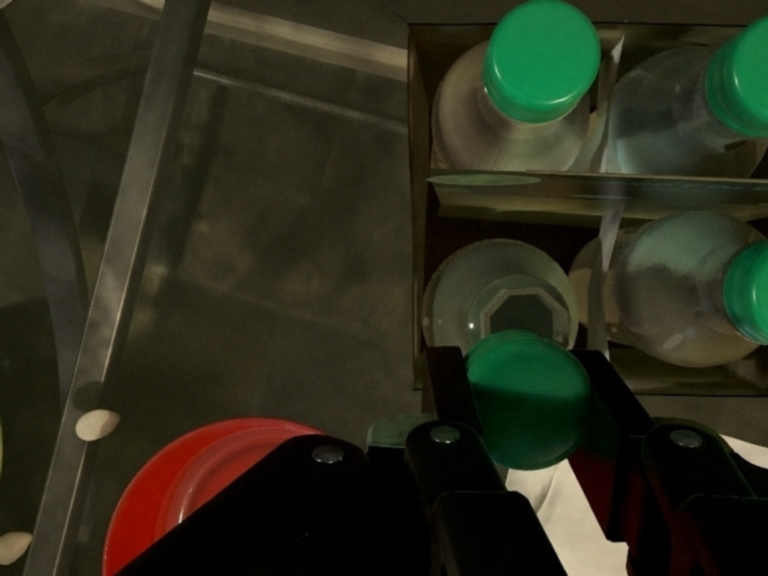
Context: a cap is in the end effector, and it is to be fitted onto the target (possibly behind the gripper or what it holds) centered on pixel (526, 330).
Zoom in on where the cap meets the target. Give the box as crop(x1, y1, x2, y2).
crop(360, 240, 630, 510)
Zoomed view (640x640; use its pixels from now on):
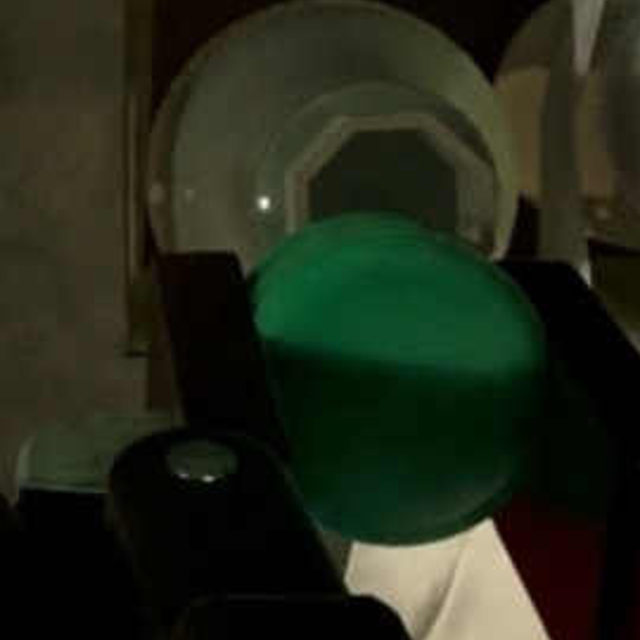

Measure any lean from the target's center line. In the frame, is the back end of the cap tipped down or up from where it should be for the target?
down

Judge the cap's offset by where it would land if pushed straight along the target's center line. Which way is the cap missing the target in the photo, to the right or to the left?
It's missing it to the left.

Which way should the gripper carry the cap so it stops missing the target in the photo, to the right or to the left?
It should carry it to the right.

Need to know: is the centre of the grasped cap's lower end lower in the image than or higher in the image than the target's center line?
lower

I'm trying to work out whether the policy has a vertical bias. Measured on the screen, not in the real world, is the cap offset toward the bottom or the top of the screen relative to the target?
Bottom

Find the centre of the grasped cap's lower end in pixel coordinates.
(365, 356)

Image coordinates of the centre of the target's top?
(393, 213)

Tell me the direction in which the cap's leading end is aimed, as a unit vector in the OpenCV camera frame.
[-0.01, -0.06, 1.00]

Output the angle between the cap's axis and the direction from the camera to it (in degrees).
15°

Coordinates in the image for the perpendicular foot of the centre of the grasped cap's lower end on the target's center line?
(419, 226)

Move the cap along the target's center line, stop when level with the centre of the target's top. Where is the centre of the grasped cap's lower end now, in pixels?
(345, 331)
